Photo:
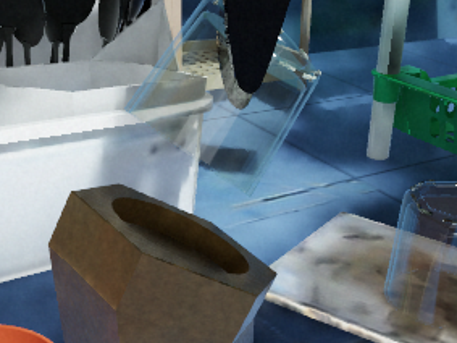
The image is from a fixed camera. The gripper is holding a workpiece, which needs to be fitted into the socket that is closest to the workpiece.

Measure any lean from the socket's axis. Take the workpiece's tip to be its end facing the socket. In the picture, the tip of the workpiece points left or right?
left
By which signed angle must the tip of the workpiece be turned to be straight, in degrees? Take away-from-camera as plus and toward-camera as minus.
+10°
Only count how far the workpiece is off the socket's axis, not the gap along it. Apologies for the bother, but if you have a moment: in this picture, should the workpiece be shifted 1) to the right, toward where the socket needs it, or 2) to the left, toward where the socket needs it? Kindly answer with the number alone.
1
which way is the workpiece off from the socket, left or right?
left
